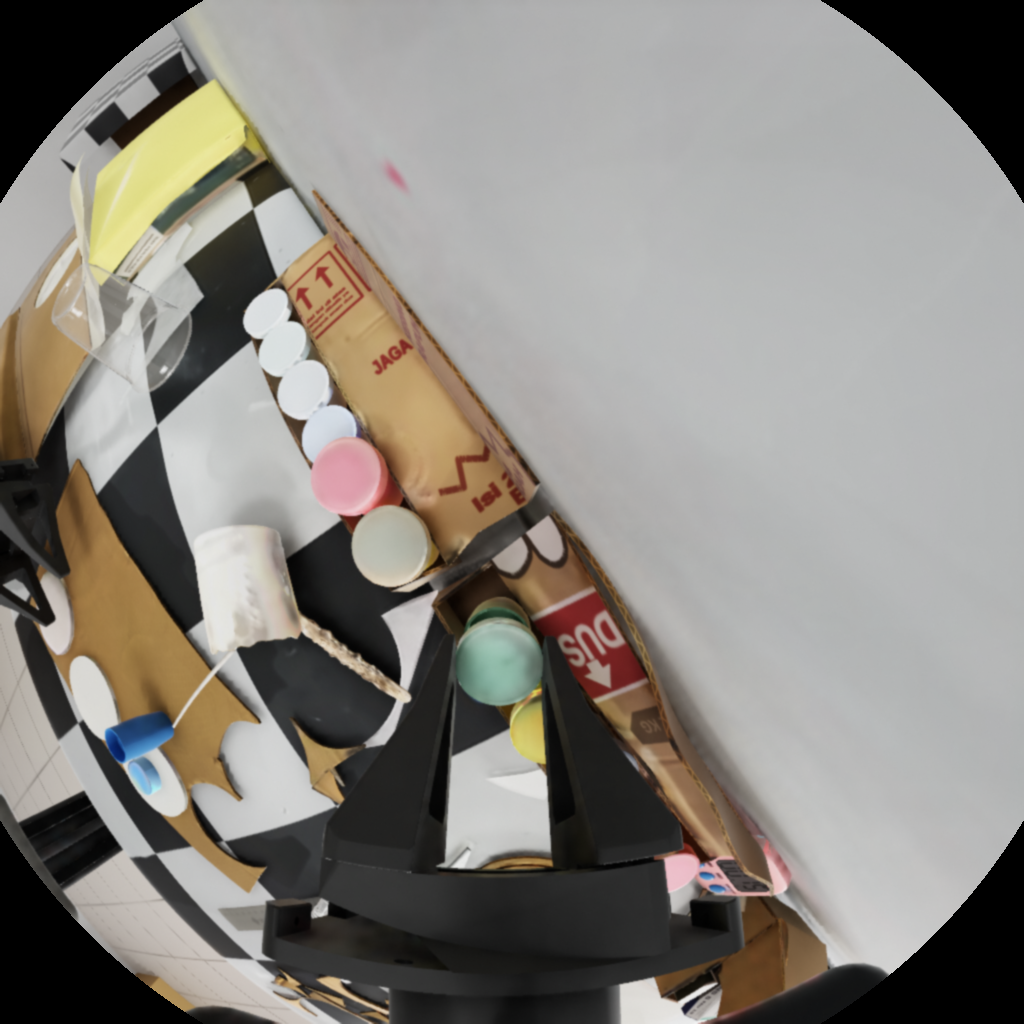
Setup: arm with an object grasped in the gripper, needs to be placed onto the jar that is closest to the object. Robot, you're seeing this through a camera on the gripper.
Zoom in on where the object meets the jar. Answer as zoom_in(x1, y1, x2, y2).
zoom_in(390, 560, 540, 710)
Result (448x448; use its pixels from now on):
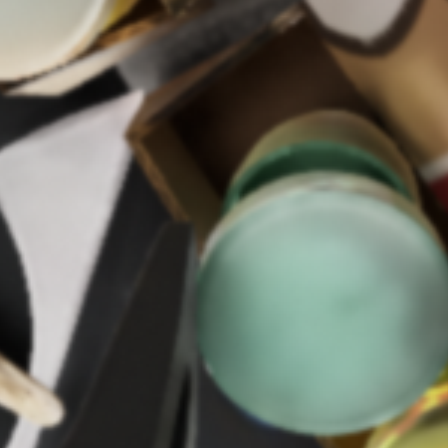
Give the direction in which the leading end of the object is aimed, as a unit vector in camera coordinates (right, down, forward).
[-0.06, 0.02, 1.00]
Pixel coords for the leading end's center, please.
(324, 292)
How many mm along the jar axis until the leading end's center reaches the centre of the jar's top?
Can't tell exactly when looking along the axis: roughly 0 to 8 mm. A look from the side would settle it.
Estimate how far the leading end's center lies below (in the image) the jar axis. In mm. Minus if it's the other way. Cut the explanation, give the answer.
5.5
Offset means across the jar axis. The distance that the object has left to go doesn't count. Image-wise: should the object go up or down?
Up
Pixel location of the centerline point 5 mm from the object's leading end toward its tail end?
(325, 306)
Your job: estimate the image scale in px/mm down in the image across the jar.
7.8
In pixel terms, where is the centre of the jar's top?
(319, 240)
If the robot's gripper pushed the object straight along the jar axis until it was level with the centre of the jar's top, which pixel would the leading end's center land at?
(326, 283)
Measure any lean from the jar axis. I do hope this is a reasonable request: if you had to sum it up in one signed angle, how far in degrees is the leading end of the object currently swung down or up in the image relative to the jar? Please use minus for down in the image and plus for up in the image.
+4°
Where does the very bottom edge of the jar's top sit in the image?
(320, 338)
